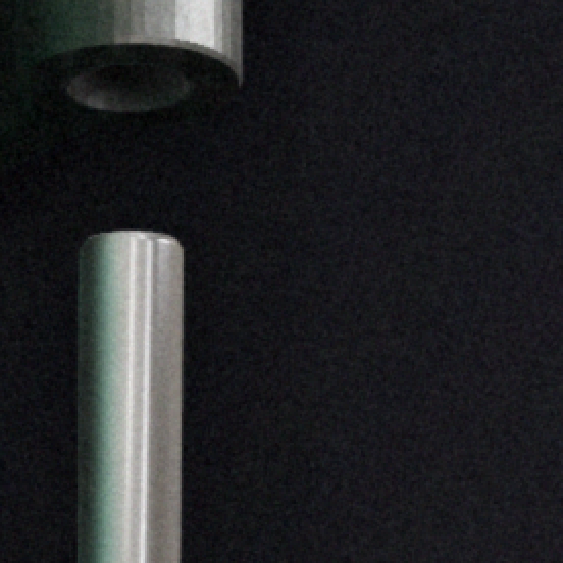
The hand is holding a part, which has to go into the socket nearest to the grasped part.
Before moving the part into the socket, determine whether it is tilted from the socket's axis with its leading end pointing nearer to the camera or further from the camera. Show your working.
Leading end at (131, 240)
20 mm back along its center line: (129, 453)
If it were straight, that would be at (132, 451)
The difference has a component of 2.1 px further from the camera
At about 1.58 px/mm, that's 2.1 / 1.58 = 1.3 mm
Its back end leans asin(1.3 / 20) = 4° that way, so its leading end points nearer to the camera
Answer: nearer
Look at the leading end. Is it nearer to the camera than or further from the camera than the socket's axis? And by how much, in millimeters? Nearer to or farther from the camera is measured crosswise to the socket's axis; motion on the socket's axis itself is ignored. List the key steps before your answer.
Leading end at (131, 240), socket at (128, 89)
Gap along the axis ≈ 15.6 mm
Pushed straight in, it lands at (130, 74)
Its miss has a component of 14.5 px nearer to the camera
Scale that way ≈ 4.08 px/mm
Offset = 14.5 / 4.08 = 3.6 mm
Answer: 3.6 mm nearer
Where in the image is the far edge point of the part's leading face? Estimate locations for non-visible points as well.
(131, 251)
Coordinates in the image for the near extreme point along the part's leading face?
(131, 228)
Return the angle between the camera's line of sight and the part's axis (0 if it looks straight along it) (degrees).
78
